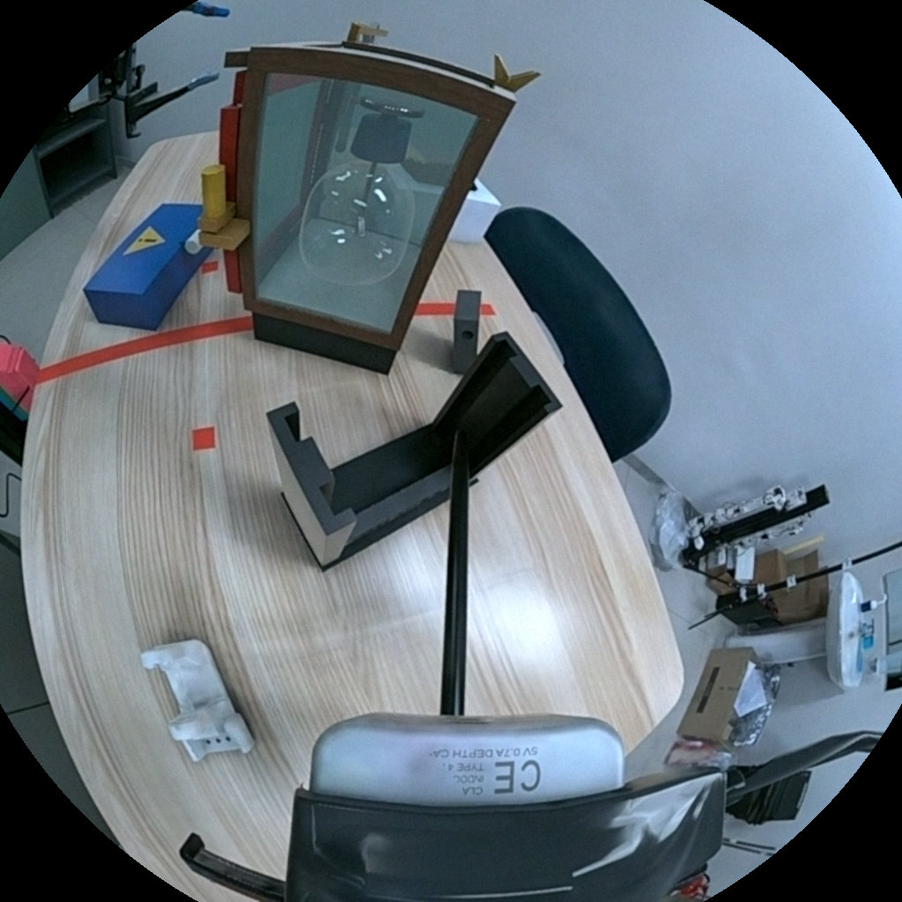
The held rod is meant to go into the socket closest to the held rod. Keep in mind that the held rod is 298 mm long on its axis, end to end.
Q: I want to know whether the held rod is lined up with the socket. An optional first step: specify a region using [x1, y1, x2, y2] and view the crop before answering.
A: [370, 270, 580, 480]
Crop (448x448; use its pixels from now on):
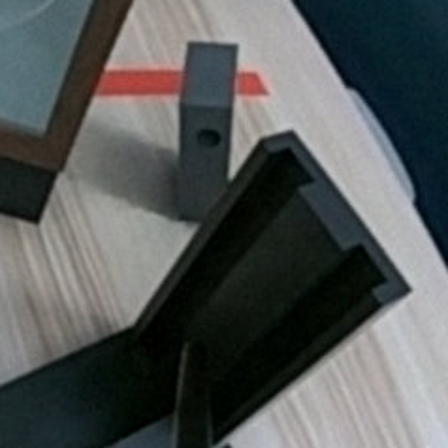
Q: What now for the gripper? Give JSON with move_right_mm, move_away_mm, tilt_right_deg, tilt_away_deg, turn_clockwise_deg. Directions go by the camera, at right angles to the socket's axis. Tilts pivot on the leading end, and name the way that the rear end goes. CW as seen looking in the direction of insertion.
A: {"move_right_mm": -3.3, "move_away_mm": 6.1, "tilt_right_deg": -3, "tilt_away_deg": 14, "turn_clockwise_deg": 0}
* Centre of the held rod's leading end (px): (195, 344)
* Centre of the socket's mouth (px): (208, 138)
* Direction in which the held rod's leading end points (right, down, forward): [0.04, -0.76, 0.65]
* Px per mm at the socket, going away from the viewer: 1.7
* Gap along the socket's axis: 101.7 mm
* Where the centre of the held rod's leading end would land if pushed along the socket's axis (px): (217, 128)
